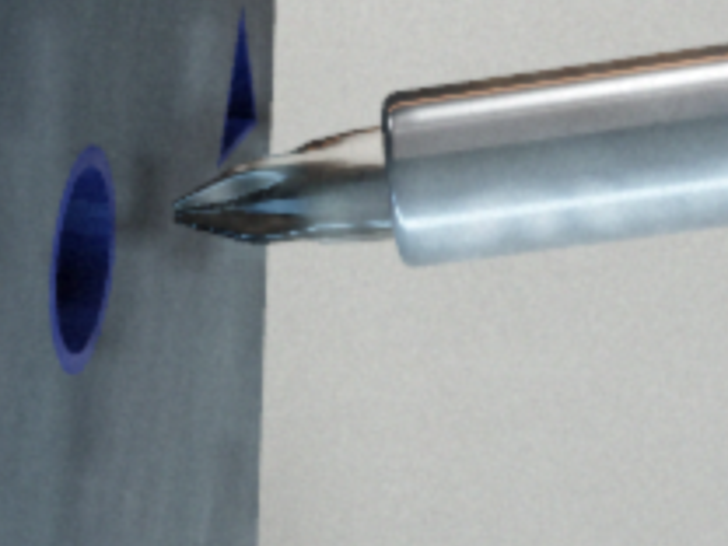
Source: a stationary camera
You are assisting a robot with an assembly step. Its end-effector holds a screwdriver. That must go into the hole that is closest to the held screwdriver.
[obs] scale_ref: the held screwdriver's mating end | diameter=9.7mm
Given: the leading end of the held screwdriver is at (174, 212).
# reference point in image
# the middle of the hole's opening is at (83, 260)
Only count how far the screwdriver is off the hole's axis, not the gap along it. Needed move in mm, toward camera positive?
3.9 mm
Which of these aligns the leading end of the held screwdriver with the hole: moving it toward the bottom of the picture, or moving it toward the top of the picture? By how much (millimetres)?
3.1 mm down
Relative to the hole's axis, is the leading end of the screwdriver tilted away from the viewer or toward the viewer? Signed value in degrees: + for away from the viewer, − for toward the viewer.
-5
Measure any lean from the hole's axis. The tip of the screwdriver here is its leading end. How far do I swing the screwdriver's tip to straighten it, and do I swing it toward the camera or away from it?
5°, away from the camera
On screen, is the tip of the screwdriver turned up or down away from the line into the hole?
down
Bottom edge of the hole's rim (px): (74, 354)
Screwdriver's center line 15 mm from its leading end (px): (444, 175)
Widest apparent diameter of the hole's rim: 189 px
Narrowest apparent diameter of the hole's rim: 51 px
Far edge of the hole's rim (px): (108, 262)
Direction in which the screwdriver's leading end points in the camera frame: [-0.97, 0.10, 0.22]
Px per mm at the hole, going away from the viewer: 5.0
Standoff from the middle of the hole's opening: 3.8 mm
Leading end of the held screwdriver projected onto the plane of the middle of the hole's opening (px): (108, 206)
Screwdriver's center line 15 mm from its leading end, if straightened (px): (441, 236)
